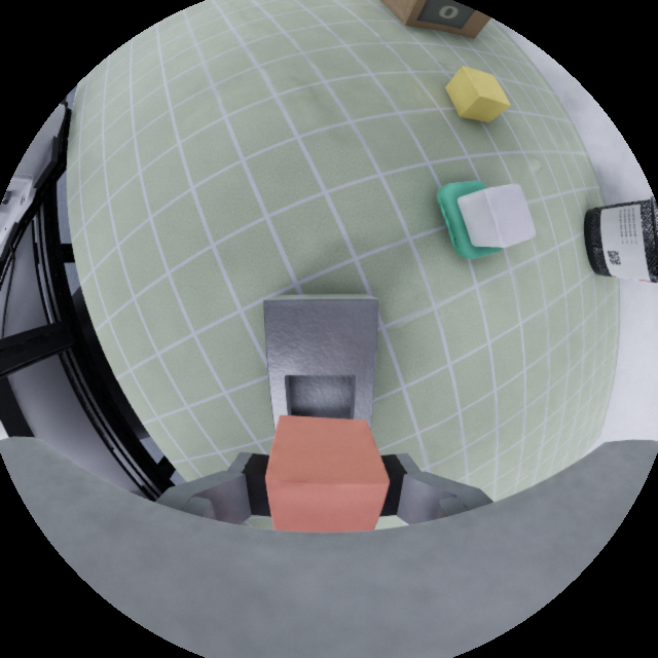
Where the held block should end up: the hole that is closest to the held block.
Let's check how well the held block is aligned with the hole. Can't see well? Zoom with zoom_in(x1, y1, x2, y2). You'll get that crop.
zoom_in(160, 320, 430, 590)
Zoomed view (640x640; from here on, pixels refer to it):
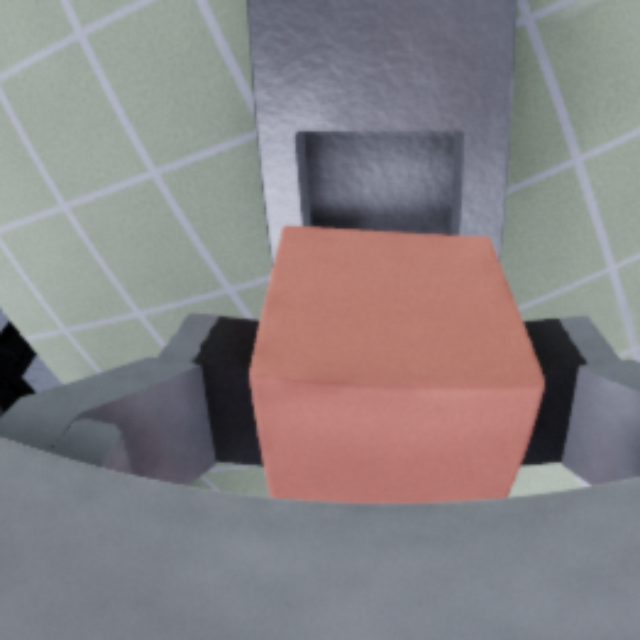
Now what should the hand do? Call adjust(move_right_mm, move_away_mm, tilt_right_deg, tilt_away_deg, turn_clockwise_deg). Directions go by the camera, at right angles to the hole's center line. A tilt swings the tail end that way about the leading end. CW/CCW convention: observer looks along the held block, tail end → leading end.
adjust(0.3, -2.0, 1, 1, -4)
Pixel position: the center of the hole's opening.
[381, 205]
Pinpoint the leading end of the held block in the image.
[382, 312]
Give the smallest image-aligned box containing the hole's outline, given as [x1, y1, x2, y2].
[294, 128, 464, 271]
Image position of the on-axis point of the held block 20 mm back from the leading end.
[383, 393]
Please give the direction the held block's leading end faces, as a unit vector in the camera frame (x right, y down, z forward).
[-0.03, -0.20, 0.98]
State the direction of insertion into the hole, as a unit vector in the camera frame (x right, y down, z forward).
[-0.04, -0.21, 0.98]
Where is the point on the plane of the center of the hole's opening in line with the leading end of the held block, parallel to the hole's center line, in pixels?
[380, 213]
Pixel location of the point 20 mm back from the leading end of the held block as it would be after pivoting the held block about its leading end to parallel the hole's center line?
[385, 394]
